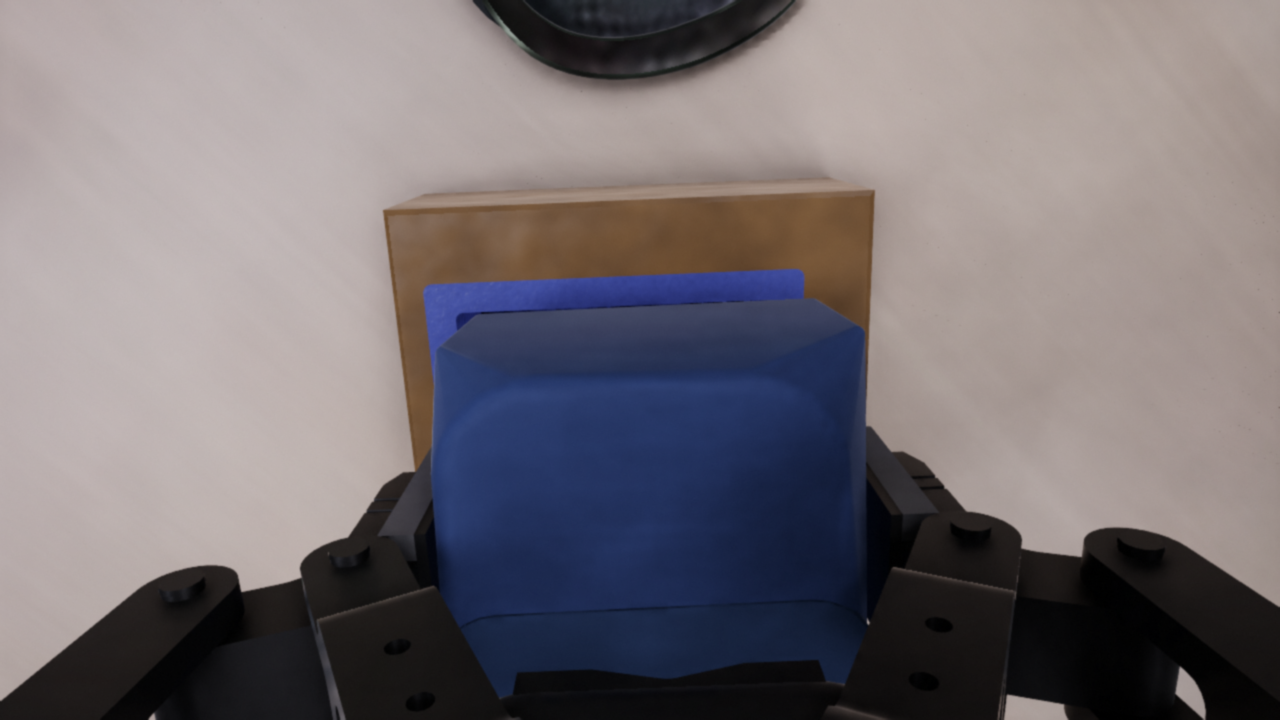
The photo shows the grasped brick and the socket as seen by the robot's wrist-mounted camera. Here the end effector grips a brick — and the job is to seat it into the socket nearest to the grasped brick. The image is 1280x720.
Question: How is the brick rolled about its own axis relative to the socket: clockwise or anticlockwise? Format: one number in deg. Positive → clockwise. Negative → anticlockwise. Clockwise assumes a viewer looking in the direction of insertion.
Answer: 0

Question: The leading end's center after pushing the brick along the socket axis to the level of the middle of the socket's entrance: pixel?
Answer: x=649, y=438

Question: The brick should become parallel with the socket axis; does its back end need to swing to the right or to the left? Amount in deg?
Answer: right, 1°

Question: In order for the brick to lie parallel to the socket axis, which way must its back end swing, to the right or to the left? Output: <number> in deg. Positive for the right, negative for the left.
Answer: +1

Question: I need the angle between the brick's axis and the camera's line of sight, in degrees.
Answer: 20°

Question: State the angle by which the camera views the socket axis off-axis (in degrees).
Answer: 23°

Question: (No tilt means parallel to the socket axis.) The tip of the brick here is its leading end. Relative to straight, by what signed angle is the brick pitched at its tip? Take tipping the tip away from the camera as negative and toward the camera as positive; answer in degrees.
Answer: -4°

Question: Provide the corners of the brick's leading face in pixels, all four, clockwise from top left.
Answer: x=472, y=313, x=818, y=297, x=818, y=619, x=501, y=635

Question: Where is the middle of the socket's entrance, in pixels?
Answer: x=622, y=457

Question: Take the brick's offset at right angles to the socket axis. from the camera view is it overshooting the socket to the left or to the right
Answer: to the right

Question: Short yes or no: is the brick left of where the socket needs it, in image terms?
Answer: No

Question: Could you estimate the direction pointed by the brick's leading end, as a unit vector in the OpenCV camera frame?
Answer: [-0.01, -0.21, 0.98]

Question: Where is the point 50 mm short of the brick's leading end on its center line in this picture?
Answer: x=663, y=598

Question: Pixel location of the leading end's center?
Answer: x=653, y=473

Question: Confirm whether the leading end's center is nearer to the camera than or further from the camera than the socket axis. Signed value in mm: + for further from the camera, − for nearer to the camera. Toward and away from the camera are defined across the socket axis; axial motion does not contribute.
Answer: -4.1
